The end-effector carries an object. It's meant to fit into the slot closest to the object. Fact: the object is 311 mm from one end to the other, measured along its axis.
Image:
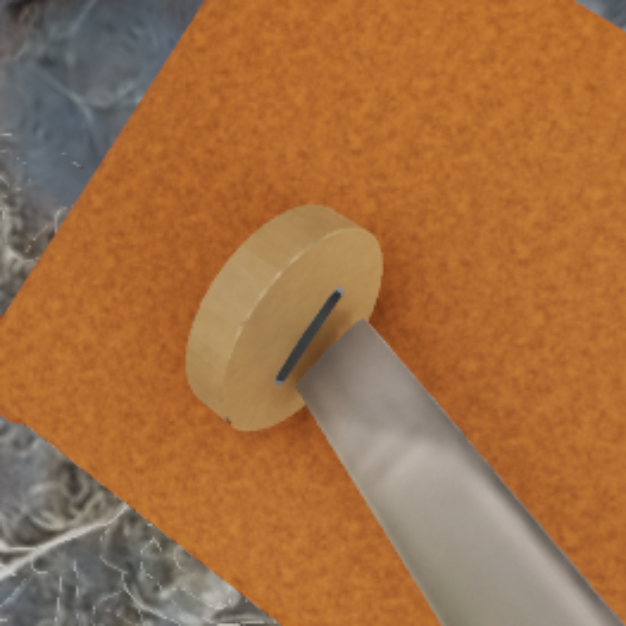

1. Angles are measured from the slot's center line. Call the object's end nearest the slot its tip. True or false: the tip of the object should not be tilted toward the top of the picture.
True

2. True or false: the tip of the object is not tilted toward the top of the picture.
False

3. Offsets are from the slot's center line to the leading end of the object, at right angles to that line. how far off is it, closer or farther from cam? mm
farther, 11.3 mm

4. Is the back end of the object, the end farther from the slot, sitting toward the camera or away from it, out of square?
Toward the camera

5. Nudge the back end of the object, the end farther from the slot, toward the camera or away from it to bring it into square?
Away from it
